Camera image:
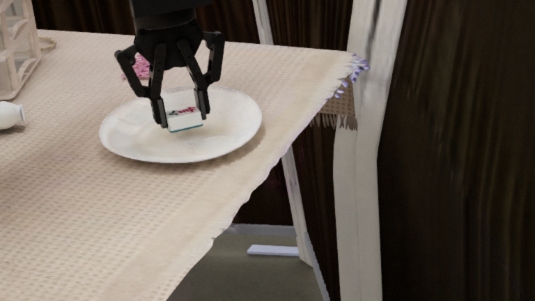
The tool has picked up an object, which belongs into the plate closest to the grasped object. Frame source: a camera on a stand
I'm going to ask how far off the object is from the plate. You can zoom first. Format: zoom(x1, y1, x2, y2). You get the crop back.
zoom(90, 20, 350, 280)
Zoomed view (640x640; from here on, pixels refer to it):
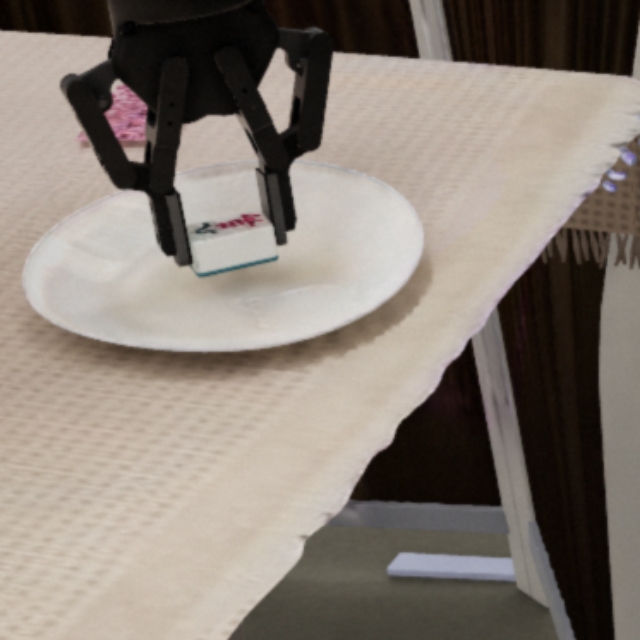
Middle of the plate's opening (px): (229, 270)
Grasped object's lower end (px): (232, 260)
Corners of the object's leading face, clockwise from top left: (184, 261), (265, 243), (280, 260), (197, 279)
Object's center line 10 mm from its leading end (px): (228, 242)
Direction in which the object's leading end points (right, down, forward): [0.14, 0.93, 0.33]
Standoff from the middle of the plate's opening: 5.3 mm
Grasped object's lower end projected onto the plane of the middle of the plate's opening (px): (233, 270)

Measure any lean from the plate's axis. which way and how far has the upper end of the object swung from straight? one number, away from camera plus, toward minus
+6.9°

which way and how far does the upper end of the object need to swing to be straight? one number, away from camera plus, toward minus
-6.9°

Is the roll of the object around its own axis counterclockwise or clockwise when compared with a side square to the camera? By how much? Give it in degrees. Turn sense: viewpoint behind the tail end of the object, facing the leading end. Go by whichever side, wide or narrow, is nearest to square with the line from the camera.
Counterclockwise, 8.9 deg

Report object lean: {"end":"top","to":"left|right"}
{"end":"top","to":"left"}

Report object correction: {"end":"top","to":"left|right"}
{"end":"top","to":"right"}
